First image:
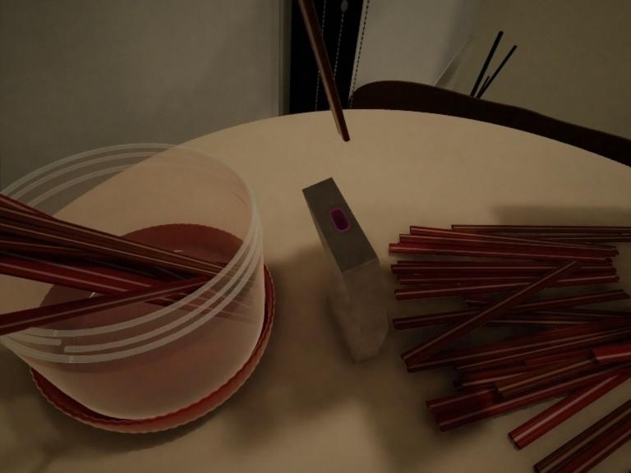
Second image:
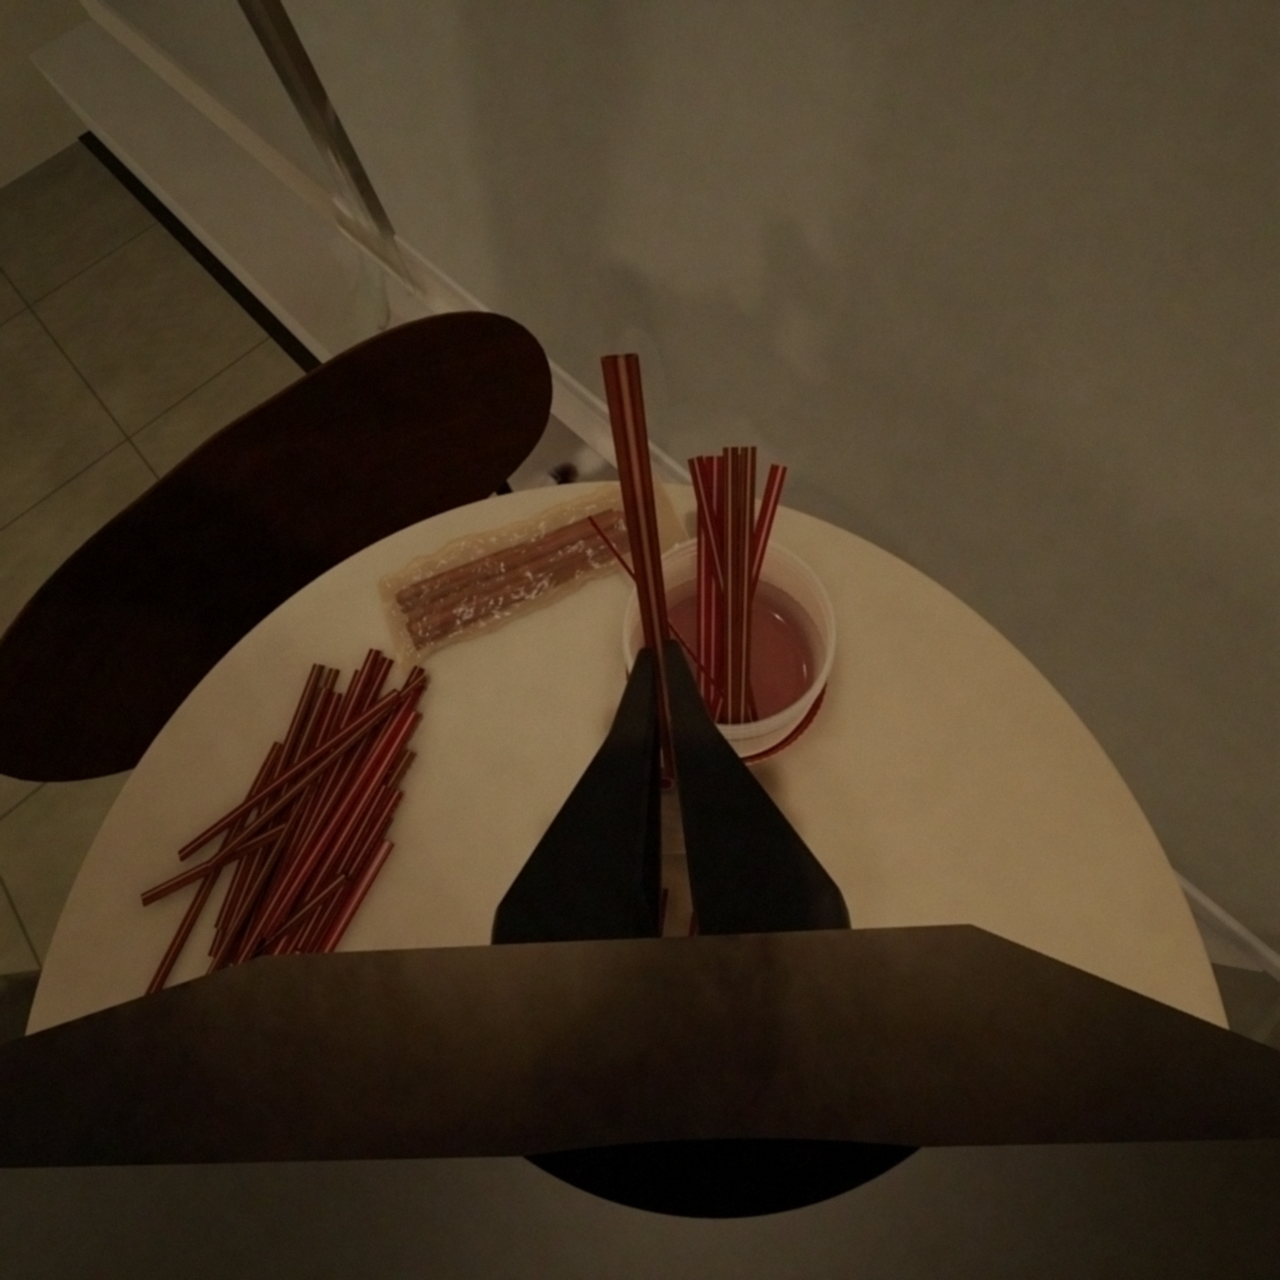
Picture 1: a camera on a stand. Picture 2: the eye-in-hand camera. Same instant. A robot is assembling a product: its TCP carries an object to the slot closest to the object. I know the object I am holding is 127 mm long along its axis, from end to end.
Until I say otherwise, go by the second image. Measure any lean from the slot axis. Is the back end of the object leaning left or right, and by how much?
Right, 1.8°
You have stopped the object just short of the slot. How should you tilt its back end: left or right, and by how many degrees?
Left, 1.8°
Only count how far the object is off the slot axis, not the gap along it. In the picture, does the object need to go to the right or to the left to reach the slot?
It needs to go to the left.
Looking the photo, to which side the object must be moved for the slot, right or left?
Left
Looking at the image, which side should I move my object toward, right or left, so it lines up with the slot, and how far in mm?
Left, 5.5 mm
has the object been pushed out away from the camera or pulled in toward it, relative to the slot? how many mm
pulled in toward the camera, 9.4 mm
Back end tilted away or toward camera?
away
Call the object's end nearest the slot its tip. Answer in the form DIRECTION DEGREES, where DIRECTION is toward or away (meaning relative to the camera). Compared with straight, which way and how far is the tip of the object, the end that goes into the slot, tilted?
toward 3.8
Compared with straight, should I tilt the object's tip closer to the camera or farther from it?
Farther from the camera.
